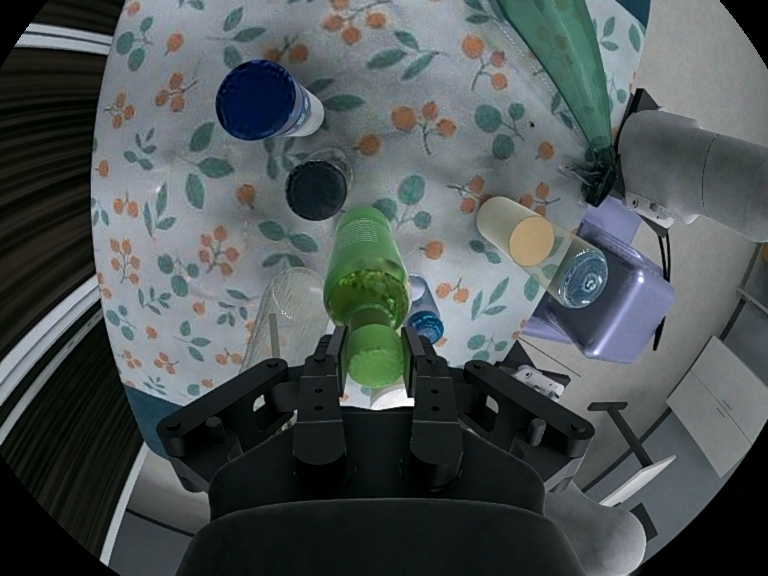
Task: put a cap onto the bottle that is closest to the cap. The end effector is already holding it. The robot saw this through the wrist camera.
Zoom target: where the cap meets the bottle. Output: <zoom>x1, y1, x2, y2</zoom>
<zoom>330, 280, 440, 390</zoom>
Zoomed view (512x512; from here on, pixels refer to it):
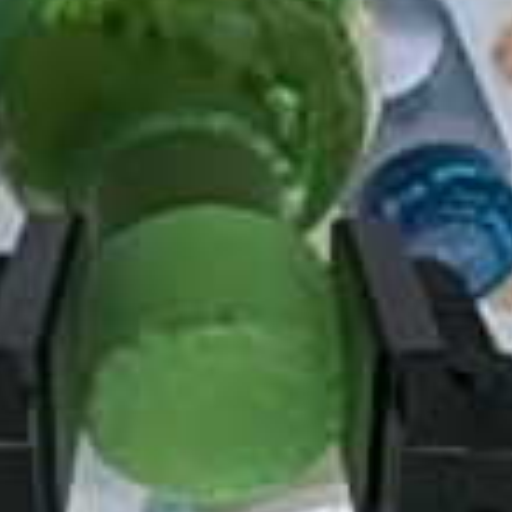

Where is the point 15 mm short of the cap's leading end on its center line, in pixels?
(212, 397)

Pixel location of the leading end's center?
(207, 306)

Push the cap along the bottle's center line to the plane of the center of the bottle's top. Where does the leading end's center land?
(203, 263)

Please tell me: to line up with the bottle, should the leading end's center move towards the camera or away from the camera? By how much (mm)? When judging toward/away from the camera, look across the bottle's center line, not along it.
away, 5 mm

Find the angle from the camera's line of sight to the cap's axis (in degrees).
41 degrees

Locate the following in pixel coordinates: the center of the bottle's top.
(192, 295)

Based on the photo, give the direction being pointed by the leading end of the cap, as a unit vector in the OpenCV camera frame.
[-0.06, -0.50, 0.87]

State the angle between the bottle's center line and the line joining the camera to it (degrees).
39 degrees

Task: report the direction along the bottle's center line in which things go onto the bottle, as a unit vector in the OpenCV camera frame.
[-0.08, -0.48, 0.87]

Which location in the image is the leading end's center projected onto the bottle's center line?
(195, 338)

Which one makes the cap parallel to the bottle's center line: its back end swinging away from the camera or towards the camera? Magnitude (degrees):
towards, 1 degree
